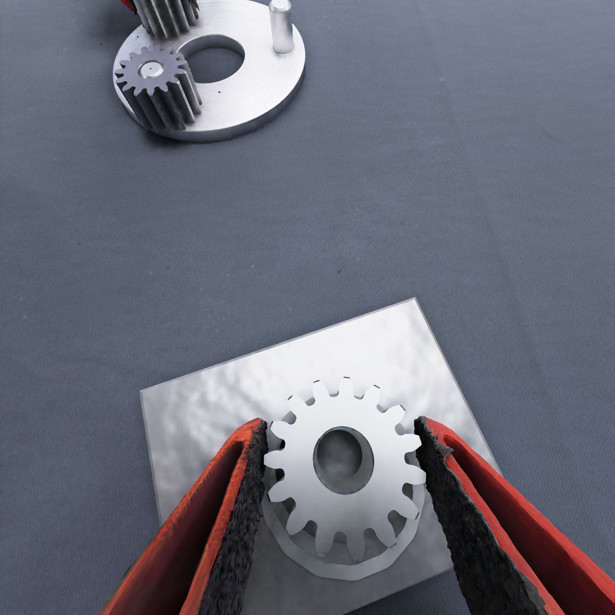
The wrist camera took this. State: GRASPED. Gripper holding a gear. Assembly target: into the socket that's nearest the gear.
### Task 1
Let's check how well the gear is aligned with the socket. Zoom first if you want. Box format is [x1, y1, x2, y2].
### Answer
[260, 285, 590, 615]
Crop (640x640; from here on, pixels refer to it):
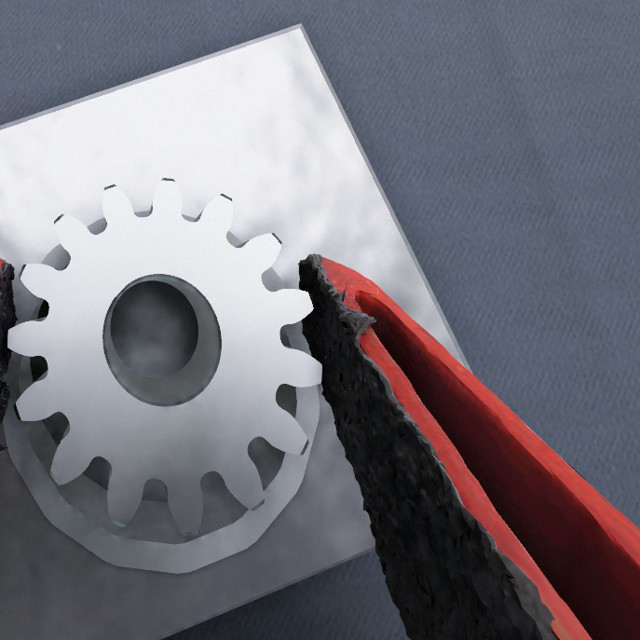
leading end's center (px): (154, 327)
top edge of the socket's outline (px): (152, 230)
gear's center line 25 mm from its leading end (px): (161, 337)
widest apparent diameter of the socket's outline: 312 px
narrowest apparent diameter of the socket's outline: 273 px
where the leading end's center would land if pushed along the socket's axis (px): (152, 325)
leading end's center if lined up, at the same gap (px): (158, 379)
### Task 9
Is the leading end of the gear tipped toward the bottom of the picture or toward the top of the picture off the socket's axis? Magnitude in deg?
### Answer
down, 5°
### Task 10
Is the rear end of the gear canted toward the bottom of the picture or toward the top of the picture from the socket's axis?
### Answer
up
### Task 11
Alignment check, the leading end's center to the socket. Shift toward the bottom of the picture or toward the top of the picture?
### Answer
down
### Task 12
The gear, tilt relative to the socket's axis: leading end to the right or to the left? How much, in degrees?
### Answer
right, 2°
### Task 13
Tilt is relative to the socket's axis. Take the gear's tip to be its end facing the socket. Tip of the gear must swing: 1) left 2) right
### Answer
1
